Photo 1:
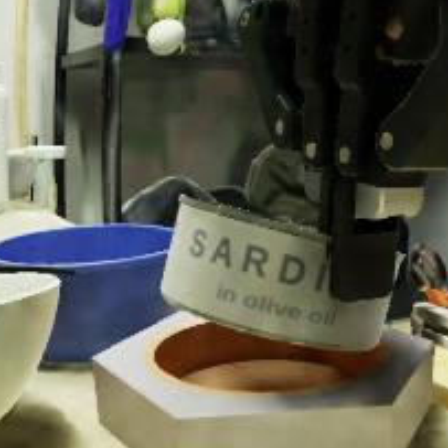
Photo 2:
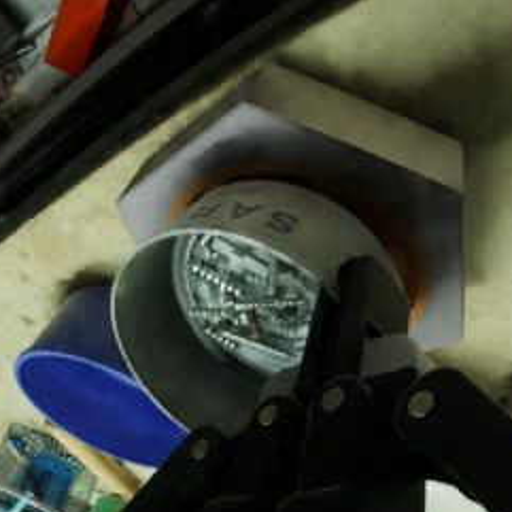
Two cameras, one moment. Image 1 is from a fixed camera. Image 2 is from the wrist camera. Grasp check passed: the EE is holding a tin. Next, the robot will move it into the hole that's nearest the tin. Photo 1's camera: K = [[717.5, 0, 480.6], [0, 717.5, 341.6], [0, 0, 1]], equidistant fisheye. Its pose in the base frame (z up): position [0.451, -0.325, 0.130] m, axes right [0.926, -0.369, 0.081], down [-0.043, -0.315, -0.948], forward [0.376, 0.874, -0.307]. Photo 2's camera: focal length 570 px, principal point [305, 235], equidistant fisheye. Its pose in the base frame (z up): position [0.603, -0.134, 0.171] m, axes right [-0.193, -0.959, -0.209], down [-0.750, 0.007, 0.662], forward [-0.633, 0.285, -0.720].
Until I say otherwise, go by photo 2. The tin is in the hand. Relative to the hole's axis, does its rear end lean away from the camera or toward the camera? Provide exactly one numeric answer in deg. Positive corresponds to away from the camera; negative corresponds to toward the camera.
-11

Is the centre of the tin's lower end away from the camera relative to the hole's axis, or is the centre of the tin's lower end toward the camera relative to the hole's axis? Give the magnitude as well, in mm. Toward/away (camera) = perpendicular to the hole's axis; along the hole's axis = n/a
Toward, 0.7 mm

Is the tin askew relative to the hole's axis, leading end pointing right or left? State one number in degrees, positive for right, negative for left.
12

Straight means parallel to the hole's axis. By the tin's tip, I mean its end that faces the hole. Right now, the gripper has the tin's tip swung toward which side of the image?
Right

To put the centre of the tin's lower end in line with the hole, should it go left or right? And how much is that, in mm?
Right, 0.6 mm

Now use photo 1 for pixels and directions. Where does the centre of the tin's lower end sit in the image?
[269, 318]

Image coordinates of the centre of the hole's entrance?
[266, 348]

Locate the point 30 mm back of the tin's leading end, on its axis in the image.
[289, 237]

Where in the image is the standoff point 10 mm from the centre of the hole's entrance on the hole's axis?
[266, 321]

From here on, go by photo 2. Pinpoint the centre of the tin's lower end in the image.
[283, 297]

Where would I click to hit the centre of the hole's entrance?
[292, 275]

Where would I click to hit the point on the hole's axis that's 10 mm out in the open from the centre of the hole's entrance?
[285, 297]

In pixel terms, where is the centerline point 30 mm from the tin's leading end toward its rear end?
[242, 354]

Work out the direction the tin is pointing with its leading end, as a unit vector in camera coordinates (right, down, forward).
[0.35, -0.44, 0.82]

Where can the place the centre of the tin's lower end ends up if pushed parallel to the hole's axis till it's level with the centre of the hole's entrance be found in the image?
[291, 273]

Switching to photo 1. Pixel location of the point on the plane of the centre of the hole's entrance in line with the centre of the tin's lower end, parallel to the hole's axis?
[269, 347]
